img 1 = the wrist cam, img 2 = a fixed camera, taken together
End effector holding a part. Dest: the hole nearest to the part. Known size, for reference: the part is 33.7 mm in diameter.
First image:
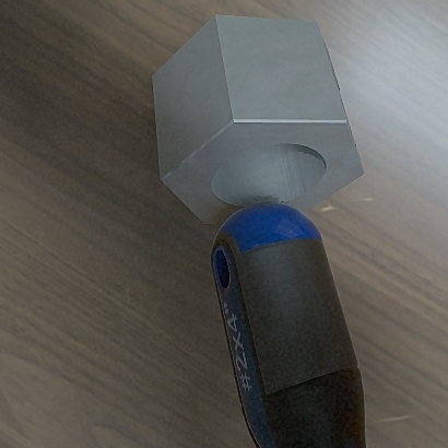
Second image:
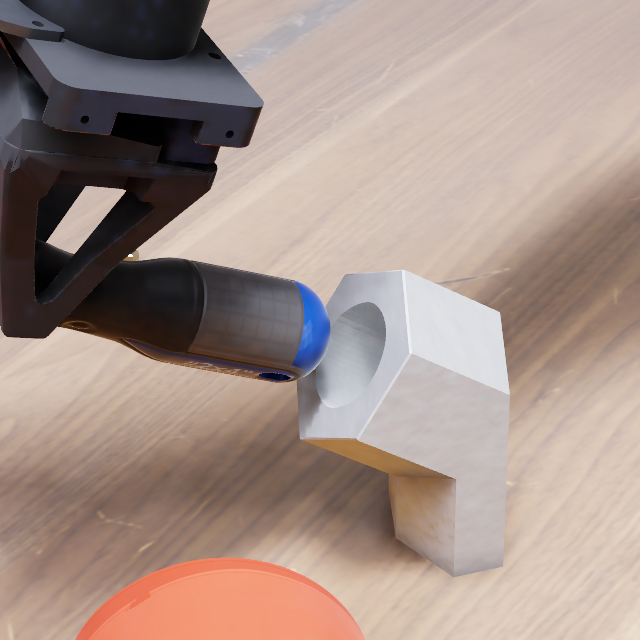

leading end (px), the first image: (256, 208)
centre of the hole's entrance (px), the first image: (269, 177)
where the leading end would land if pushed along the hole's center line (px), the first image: (251, 184)
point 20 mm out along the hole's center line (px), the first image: (281, 234)
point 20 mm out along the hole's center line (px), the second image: (301, 334)
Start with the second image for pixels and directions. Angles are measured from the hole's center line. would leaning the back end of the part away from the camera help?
no
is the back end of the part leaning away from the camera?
yes
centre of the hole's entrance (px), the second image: (350, 354)
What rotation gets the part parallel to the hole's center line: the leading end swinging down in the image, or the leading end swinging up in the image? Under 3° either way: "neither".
down
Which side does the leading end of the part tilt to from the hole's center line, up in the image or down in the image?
up
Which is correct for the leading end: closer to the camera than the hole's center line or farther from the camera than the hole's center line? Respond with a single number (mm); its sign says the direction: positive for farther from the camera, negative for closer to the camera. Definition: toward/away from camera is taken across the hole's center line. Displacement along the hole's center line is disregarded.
6.0
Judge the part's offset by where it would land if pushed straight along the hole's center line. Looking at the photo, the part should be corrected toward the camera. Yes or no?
Yes
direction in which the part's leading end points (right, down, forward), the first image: [-0.28, -0.88, 0.39]
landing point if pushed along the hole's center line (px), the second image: (342, 347)
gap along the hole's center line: 8.8 mm
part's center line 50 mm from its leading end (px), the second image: (185, 312)
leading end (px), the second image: (321, 338)
